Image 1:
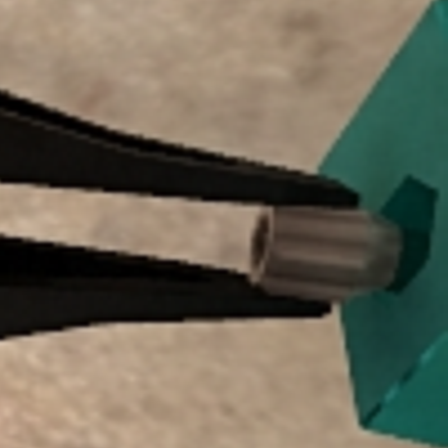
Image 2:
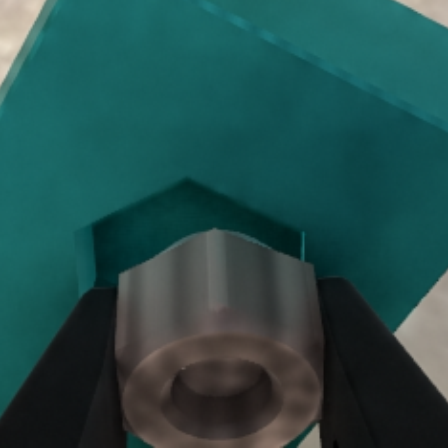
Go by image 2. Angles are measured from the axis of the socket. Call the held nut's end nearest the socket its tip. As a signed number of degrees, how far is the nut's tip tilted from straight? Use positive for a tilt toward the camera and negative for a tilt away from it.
+4°
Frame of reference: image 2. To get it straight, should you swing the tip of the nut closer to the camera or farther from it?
farther
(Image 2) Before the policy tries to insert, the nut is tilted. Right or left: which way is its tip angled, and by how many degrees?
Left, 6 degrees
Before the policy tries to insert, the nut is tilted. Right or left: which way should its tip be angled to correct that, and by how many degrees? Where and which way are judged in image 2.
Right, 6 degrees
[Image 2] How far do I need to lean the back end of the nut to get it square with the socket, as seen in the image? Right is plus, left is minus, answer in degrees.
-6°
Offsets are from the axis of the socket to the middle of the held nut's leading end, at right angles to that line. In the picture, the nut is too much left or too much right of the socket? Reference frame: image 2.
Too much right
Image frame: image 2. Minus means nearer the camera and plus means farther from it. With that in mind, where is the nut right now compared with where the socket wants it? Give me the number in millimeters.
-2.3 mm
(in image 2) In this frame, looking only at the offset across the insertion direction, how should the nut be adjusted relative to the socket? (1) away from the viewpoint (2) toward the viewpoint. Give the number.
1
